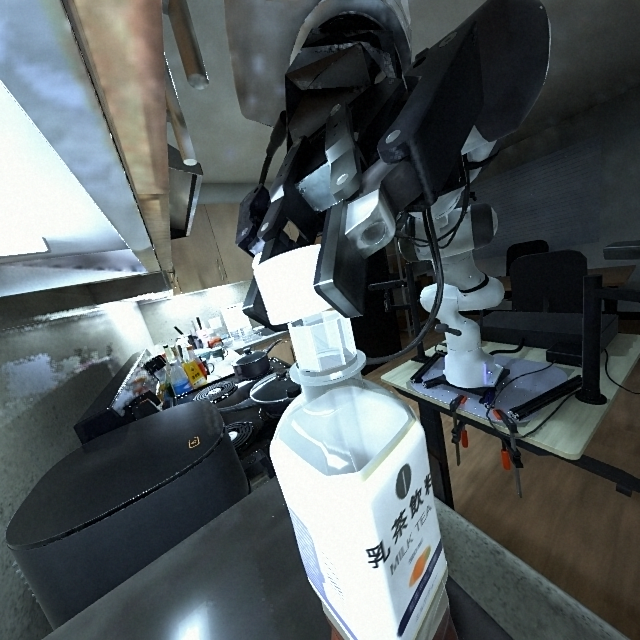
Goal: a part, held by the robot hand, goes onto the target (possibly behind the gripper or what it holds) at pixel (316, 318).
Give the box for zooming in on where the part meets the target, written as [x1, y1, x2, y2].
[250, 220, 370, 340]
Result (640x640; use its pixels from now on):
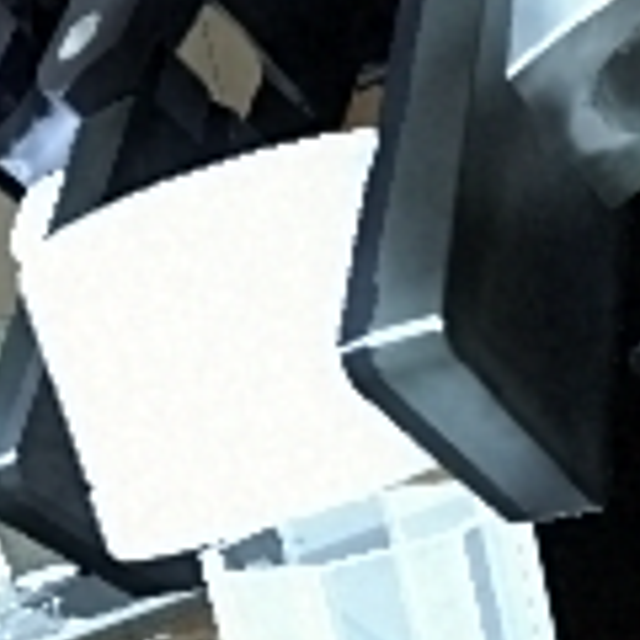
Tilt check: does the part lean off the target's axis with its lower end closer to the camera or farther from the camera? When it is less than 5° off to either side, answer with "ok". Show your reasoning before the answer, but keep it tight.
If it were straight, the part would be seen about 81° from end-on
It's seen about 84° from end-on
Its back end leans 84 - 81 = 3° farther from the camera, so its lower end points closer to the camera
Answer: ok
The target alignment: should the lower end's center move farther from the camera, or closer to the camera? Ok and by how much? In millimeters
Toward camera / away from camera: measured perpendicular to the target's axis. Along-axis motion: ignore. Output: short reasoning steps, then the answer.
Lower end at [321, 485], target at [356, 523]
Gap along the axis ≈ 4.2 mm
Pushed straight on, it lands at [335, 540]
Its miss has a component of 11.2 px closer to the camera
Scale that way ≈ 2.61 px/mm
Offset = 11.2 / 2.61 = 4.3 mm
Answer: farther, 4.3 mm
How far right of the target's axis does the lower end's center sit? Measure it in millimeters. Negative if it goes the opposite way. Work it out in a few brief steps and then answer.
Lower end at [321, 485], target at [356, 523]
Gap along the axis ≈ 4.2 mm
Pushed straight on, it lands at [335, 540]
Its miss has a component of 24.5 px left
Scale that way ≈ 13.15 px/mm
Offset = 24.5 / 13.15 = 1.9 mm
Answer: -1.9
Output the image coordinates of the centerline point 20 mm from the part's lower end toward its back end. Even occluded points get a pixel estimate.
[234, 220]
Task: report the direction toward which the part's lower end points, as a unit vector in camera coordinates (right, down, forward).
[0.30, 0.94, 0.15]
